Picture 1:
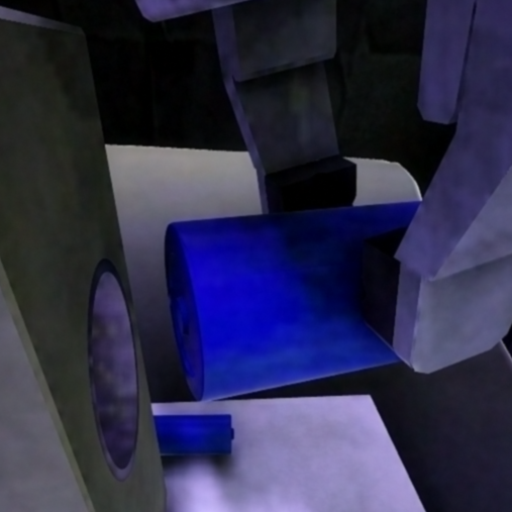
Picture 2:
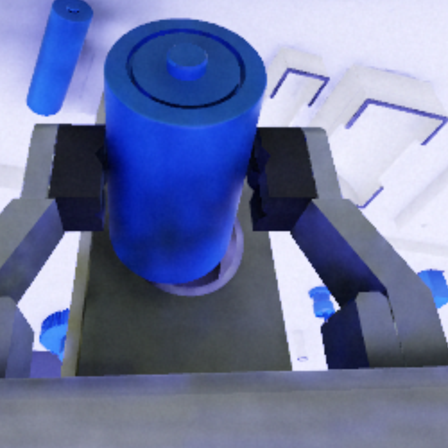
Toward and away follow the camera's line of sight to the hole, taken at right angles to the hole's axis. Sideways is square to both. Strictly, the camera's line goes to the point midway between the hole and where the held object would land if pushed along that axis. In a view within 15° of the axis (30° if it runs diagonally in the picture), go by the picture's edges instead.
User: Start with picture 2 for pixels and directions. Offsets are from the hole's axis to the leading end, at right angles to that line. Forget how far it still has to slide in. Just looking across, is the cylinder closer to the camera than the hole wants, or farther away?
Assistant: closer
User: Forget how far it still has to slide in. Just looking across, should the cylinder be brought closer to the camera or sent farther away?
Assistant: farther away
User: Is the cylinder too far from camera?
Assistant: No
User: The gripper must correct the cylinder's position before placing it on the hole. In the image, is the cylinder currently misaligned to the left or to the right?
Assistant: To the left
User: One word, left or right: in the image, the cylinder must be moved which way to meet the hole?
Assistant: right
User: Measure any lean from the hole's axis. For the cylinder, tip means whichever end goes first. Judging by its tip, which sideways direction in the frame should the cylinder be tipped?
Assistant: Left
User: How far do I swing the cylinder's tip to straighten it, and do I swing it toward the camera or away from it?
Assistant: 5.2°, toward the camera
